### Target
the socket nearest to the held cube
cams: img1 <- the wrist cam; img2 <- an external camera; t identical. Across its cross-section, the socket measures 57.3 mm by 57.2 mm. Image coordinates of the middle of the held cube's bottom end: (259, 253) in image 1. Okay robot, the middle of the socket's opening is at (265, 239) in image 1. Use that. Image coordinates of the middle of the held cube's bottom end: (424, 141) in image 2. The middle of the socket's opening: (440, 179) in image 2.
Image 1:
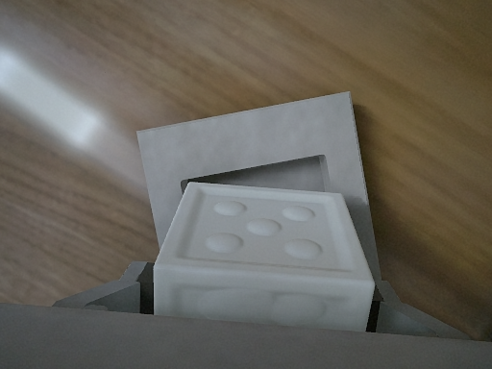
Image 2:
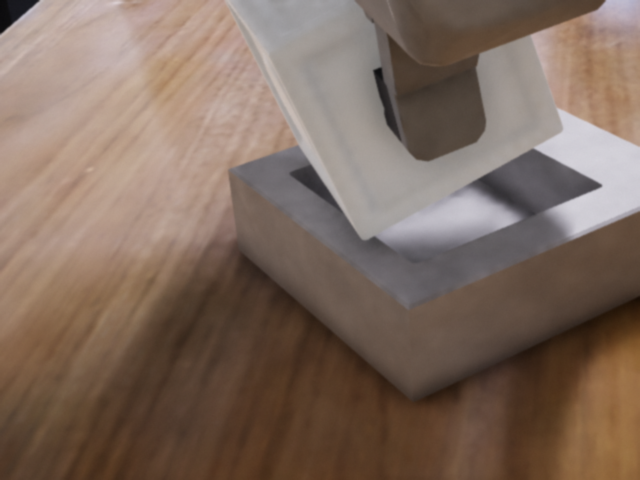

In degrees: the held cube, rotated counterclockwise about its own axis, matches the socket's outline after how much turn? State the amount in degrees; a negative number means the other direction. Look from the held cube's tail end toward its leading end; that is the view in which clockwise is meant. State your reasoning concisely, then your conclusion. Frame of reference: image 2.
Across its leading end, its midline runs from (329, 193) to (517, 89)
Matched to the socket, that would run from (341, 203) to (503, 81)
So it's rolled about 15° clockwise
Answer: 15
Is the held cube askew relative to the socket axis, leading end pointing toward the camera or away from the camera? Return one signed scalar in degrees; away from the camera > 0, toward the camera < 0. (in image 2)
7
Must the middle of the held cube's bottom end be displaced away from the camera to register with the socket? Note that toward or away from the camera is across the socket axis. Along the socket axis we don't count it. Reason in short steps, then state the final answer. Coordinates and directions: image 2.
Leading end at (424, 141), socket at (440, 179)
Gap along the axis ≈ 10.5 mm
Pushed straight in, it lands at (425, 178)
Its miss has a component of 1.6 px away from the camera
Scale that way ≈ 1.87 px/mm
Offset = 1.6 / 1.87 = 0.9 mm
Answer: No
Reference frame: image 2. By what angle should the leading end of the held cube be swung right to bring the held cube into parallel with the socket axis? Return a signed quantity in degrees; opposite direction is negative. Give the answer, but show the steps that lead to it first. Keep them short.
Leading end at (424, 141)
30 mm back along its center line: (380, 41)
If it were straight, that would be at (419, 27)
The difference has a component of 39.3 px left
At about 4.24 px/mm, that's 39.3 / 4.24 = 9.3 mm
Its tail end leans asin(9.3 / 30) = 18° that way, so its leading end points right
Answer: -18
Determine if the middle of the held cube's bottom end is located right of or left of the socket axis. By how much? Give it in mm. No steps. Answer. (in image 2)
Left, 3.9 mm
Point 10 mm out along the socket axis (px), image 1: (266, 244)
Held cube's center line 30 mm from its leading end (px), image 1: (257, 304)
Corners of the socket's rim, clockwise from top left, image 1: (179, 180), (325, 153), (350, 297), (207, 322)
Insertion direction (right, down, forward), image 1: [0.02, -0.07, 1.00]
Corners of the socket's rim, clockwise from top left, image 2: (287, 173), (462, 111), (604, 185), (413, 264)
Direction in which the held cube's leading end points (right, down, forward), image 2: [0.39, 0.74, 0.55]
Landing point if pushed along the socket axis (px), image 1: (259, 247)
